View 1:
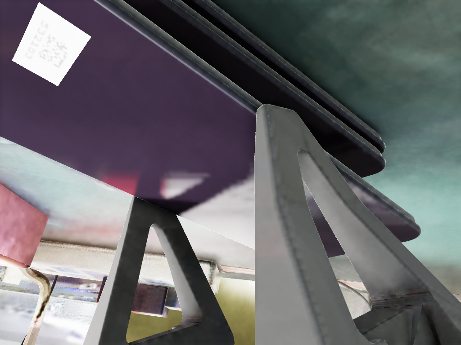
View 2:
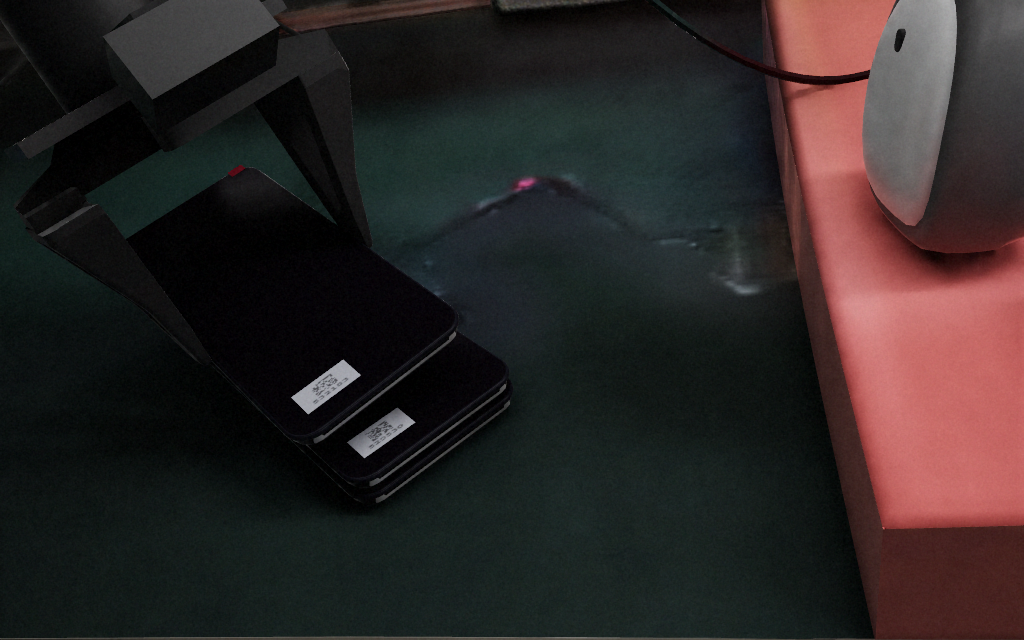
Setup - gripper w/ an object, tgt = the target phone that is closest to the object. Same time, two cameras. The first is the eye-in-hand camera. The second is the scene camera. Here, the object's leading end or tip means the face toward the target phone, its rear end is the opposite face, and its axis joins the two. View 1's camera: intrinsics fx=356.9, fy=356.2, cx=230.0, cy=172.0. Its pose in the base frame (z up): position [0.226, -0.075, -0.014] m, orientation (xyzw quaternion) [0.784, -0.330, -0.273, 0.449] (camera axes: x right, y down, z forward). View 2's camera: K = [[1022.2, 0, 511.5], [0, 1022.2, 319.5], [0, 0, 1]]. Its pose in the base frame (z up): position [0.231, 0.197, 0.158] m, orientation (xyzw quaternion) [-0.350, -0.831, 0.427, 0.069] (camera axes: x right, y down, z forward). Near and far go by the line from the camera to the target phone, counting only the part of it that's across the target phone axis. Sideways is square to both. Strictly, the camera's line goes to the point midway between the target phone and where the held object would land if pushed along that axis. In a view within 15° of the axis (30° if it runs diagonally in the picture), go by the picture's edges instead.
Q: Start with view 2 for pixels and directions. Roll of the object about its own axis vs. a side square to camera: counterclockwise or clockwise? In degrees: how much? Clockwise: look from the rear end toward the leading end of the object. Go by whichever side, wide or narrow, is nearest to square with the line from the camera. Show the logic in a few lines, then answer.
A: Across its leading end, its midline runs from (202, 347) to (347, 247)
Square to the camera, that would run from (194, 336) to (356, 256)
So it's rolled about 14° counterclockwise
Answer: 14° counterclockwise
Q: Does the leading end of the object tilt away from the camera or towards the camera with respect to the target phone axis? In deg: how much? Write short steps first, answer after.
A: If it were straight, the object would be seen about 56° from end-on
It's seen about 52° from end-on
Its rear end leans 56 - 52 = 4° towards the camera, so its leading end points away from the camera
Answer: 4° away
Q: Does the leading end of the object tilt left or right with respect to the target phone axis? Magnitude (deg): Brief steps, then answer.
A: Leading end at (276, 295)
10 mm back along its center line: (267, 278)
If it were straight, that would be at (268, 276)
The difference has a component of 1.6 px left
At about 2.54 px/mm, that's 1.6 / 2.54 = 0.6 mm
Its rear end leans asin(0.6 / 10) = 3° that way, so its leading end points right
Answer: 3° right
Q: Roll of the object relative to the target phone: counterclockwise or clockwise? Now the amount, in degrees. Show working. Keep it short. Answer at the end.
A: Across its leading end, its midline runs from (202, 347) to (347, 247)
Matched to the target phone, that would run from (202, 348) to (346, 246)
So it's rolled about 1° clockwise
Answer: 1° clockwise
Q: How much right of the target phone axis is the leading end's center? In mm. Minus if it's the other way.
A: -10.7
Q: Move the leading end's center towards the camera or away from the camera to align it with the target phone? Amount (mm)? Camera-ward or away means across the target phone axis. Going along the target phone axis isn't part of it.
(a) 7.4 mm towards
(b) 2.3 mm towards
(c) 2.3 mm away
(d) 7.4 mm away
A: a
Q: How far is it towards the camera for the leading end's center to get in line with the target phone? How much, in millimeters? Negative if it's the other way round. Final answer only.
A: +7.4
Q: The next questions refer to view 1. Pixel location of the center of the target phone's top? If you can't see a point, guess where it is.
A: (199, 117)
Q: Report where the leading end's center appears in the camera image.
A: (223, 165)
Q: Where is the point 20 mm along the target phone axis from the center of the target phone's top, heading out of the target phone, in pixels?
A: (190, 159)
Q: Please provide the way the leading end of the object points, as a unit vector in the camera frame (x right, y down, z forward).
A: [0.12, -0.84, 0.53]
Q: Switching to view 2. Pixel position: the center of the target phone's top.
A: (321, 333)
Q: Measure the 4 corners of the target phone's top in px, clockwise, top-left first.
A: (156, 304), (296, 222), (520, 369), (355, 489)
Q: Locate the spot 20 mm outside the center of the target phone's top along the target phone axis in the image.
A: (306, 296)
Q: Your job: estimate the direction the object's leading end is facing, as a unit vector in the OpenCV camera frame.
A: [0.21, 0.69, 0.69]
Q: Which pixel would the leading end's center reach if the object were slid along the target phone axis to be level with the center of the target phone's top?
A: (292, 333)
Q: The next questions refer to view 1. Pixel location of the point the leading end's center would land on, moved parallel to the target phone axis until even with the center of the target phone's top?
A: (230, 121)
